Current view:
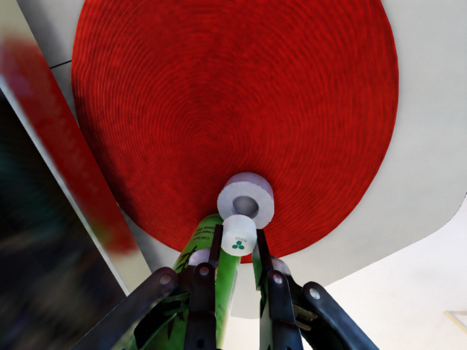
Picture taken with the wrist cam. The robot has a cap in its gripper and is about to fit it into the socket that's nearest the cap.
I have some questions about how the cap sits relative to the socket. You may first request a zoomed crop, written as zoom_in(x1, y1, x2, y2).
zoom_in(180, 150, 280, 250)
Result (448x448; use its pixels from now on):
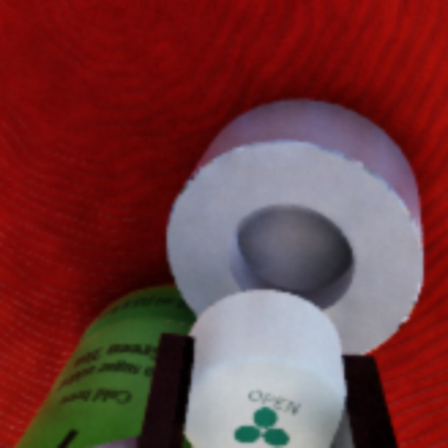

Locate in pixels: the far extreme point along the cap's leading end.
(248, 403)

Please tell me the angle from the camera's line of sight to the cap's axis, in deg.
43.1 degrees

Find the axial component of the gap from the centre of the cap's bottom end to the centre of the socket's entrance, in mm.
34.0 mm

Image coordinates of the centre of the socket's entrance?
(289, 261)

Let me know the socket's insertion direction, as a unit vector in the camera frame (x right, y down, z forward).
[0.21, -0.34, 0.92]

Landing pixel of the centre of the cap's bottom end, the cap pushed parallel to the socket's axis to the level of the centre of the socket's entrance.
(288, 255)

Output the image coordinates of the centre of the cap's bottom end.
(263, 348)

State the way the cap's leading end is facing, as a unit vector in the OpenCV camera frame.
[0.03, -0.40, 0.91]

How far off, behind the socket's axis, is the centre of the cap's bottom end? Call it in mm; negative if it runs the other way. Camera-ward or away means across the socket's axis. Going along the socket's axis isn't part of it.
-1.6

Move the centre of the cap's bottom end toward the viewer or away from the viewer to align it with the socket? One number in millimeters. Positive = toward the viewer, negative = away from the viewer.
-1.6

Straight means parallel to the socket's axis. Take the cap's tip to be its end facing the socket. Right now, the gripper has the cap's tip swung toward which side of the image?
Left

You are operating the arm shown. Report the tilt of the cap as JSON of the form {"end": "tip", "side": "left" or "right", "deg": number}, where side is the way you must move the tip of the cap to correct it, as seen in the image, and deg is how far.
{"end": "tip", "side": "right", "deg": 11.0}

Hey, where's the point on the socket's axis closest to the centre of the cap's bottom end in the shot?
(265, 355)
